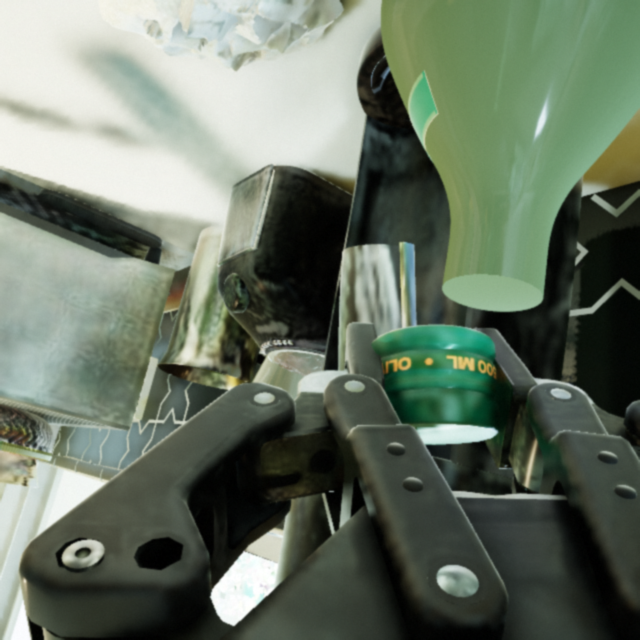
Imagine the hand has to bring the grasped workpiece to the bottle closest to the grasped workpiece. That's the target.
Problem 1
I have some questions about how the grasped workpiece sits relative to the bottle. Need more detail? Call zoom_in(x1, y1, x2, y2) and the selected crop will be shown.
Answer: zoom_in(300, 210, 640, 550)
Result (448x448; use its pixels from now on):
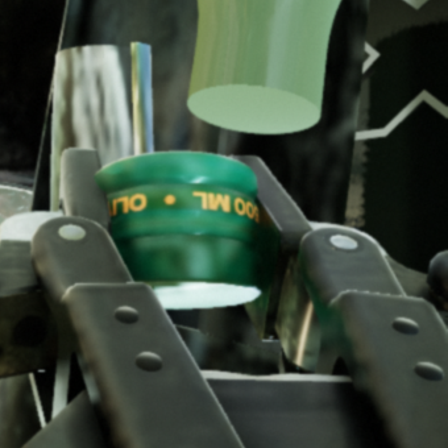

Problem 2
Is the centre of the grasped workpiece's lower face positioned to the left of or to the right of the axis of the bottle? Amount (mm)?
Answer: 13.2 mm left

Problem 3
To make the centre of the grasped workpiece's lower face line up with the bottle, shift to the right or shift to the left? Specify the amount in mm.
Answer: 13.2 mm right

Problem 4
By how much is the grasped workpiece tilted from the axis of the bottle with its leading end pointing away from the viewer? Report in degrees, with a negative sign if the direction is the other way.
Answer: 2

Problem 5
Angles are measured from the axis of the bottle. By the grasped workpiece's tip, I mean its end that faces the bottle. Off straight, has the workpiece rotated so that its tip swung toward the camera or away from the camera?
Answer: Away from the camera

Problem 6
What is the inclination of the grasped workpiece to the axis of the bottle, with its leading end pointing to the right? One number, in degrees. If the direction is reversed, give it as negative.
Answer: -10
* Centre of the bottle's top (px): (252, 110)
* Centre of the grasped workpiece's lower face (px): (172, 176)
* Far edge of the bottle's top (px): (246, 132)
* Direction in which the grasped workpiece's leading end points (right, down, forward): [0.03, -0.94, 0.35]
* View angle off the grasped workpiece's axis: 72°
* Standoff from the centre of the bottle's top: 15.7 mm
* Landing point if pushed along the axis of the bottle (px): (184, 100)
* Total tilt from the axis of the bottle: 10°
